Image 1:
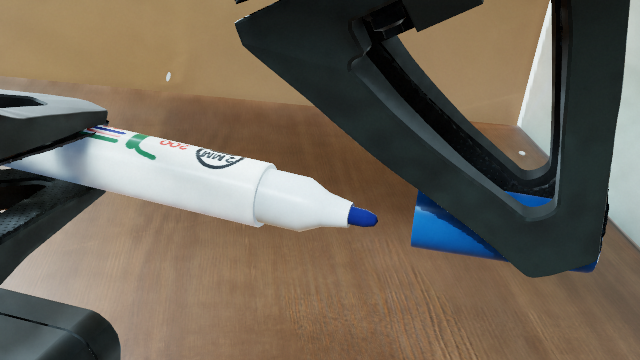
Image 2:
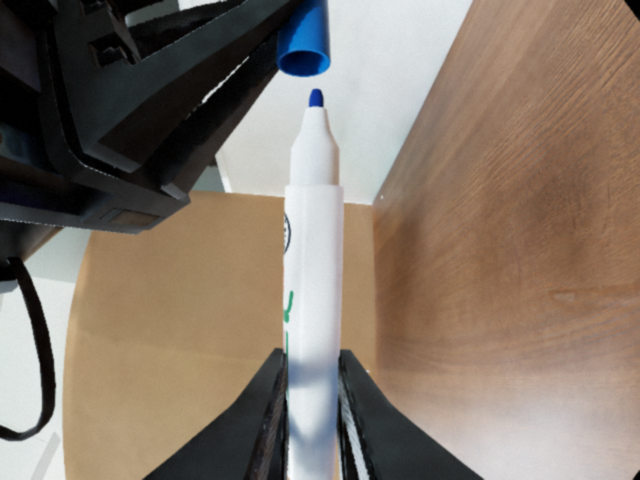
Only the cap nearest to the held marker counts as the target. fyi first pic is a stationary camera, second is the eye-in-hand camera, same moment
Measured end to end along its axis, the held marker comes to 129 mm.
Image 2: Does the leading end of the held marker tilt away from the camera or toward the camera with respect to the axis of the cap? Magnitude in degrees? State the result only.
7° toward
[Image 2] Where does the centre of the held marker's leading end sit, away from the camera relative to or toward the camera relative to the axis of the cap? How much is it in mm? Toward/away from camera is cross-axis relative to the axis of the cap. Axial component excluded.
0.3 mm away
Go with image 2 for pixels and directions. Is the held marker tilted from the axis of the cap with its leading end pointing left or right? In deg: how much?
1° right
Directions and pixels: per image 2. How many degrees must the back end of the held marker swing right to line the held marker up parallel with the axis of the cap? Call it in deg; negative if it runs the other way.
1
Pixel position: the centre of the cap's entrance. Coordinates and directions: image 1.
(415, 212)
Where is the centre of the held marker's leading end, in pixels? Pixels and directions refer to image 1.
(378, 221)
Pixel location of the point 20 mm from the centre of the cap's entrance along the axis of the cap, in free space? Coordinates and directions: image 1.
(327, 198)
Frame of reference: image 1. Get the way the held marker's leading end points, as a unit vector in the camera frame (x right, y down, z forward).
[0.94, 0.21, -0.28]
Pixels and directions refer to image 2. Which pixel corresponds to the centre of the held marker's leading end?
(316, 88)
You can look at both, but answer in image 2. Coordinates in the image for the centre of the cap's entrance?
(303, 63)
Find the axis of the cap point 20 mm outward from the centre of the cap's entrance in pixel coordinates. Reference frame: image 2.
(302, 126)
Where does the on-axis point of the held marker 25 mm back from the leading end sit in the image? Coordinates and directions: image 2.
(314, 177)
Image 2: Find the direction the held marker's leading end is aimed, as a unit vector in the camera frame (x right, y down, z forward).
[0.02, -1.00, -0.08]
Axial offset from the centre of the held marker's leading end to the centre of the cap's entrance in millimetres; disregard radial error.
8.1 mm
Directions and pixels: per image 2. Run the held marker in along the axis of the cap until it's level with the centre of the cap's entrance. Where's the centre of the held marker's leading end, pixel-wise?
(316, 64)
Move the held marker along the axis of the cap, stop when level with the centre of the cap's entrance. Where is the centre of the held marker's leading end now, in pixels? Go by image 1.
(414, 227)
